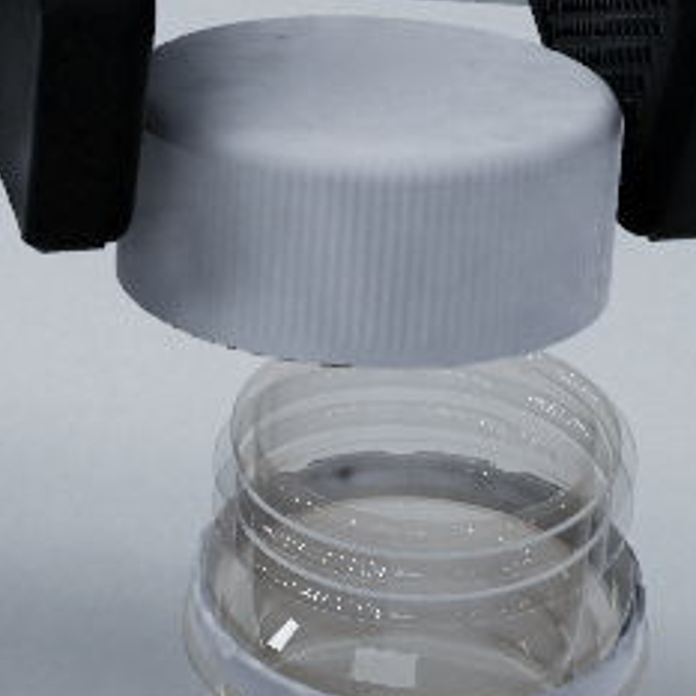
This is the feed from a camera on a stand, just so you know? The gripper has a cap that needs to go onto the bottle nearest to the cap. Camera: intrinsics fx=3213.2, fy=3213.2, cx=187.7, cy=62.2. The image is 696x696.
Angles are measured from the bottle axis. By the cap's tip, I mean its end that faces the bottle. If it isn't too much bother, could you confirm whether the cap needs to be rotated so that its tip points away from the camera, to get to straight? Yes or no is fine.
Yes

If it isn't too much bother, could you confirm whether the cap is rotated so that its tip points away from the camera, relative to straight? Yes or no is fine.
No

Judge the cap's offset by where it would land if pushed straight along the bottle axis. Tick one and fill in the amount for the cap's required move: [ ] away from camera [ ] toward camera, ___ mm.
Away from camera, 3.6 mm

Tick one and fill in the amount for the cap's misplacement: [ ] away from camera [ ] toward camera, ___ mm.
Toward camera, 3.6 mm

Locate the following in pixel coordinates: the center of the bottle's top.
(429, 419)

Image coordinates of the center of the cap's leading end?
(361, 278)

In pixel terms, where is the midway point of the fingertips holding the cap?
(404, 112)

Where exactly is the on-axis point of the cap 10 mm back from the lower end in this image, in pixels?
(370, 122)

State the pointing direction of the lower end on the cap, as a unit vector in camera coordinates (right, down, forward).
[-0.04, 0.96, 0.29]

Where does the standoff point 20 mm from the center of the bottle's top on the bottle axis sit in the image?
(445, 141)

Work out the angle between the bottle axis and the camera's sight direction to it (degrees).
58°

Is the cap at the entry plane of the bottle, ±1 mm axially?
no

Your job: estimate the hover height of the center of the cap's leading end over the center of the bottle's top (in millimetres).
12.2 mm

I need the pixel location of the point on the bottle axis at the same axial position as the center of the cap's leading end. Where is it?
(439, 253)

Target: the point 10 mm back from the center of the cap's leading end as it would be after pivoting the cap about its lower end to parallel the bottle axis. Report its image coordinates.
(368, 133)

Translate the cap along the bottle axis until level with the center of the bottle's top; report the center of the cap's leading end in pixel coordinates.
(353, 446)

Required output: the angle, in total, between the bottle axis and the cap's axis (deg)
10°
